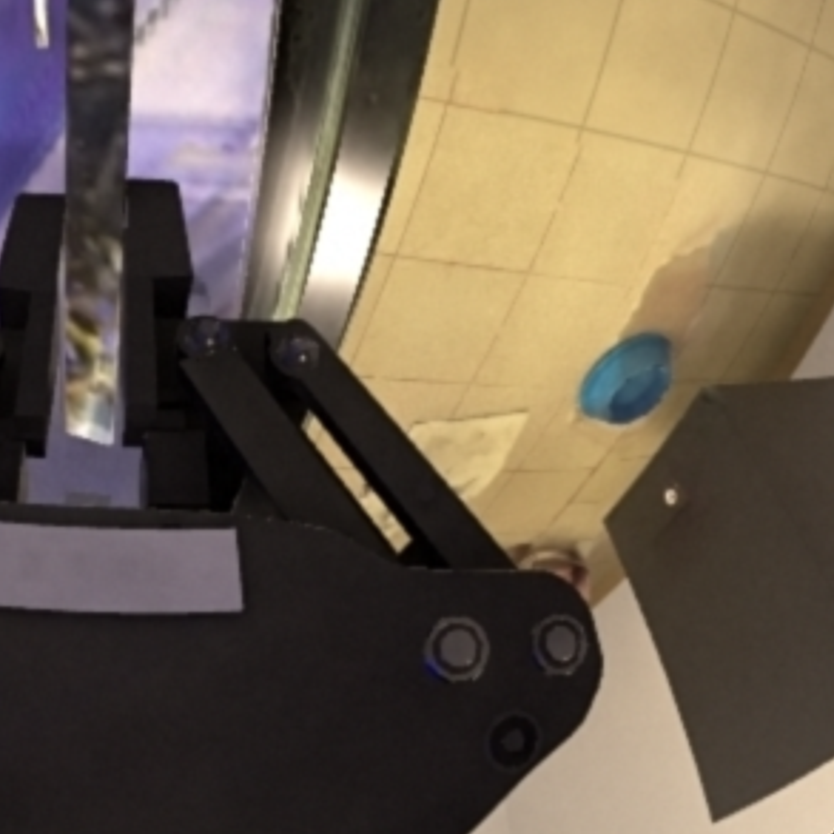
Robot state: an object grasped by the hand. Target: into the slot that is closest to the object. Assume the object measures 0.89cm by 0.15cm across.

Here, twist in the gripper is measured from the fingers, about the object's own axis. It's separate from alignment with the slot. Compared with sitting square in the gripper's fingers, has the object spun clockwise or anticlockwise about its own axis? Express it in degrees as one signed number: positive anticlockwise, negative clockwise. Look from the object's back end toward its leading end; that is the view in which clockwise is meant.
-19.6
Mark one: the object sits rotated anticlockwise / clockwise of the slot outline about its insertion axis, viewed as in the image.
clockwise
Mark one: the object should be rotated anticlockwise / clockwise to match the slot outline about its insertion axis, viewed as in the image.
anticlockwise
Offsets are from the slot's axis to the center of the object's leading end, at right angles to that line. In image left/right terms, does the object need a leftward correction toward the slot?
Yes
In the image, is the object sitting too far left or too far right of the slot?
Right
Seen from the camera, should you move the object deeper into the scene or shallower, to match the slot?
Deeper
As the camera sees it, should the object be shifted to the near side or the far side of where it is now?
the far side
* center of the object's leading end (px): [89, 437]
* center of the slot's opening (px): [86, 498]
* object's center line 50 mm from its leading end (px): [94, 197]
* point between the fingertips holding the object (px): [95, 213]
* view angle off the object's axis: 40.9°
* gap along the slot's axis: 28.2 mm
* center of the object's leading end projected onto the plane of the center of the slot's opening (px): [93, 521]
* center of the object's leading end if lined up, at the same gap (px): [81, 413]
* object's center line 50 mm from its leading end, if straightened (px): [80, 197]
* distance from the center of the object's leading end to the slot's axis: 6.2 mm
